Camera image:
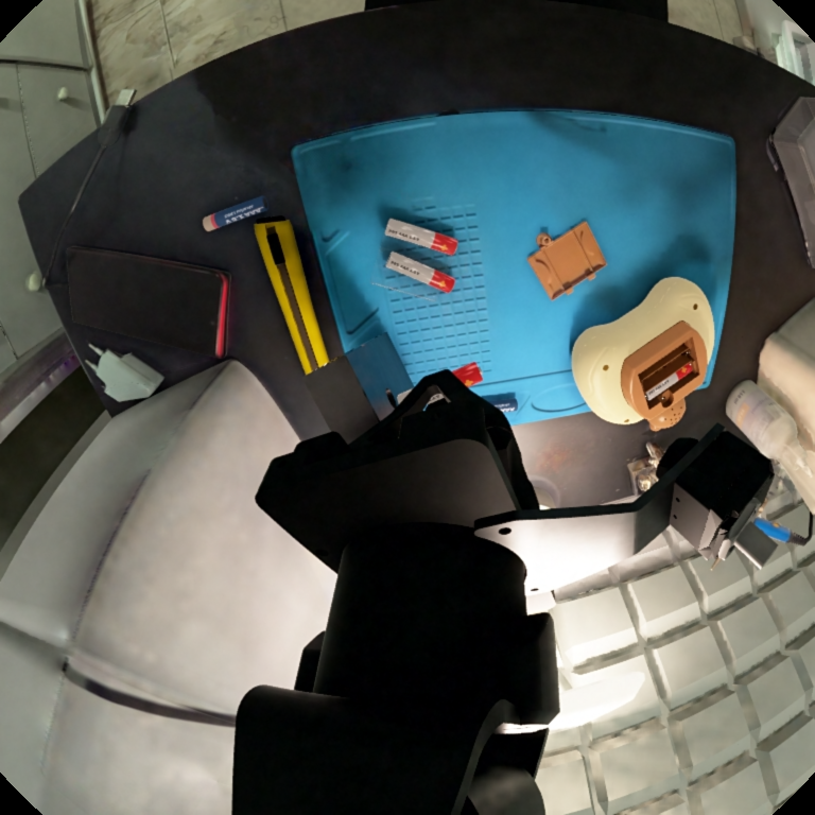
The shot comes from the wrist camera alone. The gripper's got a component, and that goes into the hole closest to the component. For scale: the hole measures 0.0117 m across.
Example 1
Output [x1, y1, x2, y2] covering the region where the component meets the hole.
[350, 360, 460, 470]
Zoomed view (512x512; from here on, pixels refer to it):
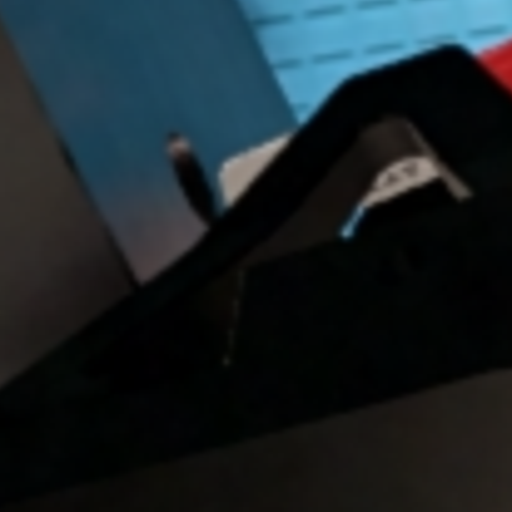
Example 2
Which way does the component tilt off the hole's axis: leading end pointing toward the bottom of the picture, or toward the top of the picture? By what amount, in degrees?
0 degrees
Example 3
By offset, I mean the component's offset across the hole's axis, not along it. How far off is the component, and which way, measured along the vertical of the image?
4.9 mm toward the bottom
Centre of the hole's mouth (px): (193, 180)
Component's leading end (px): (239, 208)
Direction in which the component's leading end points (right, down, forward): [-0.90, 0.39, 0.22]
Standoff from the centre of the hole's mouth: 3.1 mm
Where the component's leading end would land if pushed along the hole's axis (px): (214, 219)
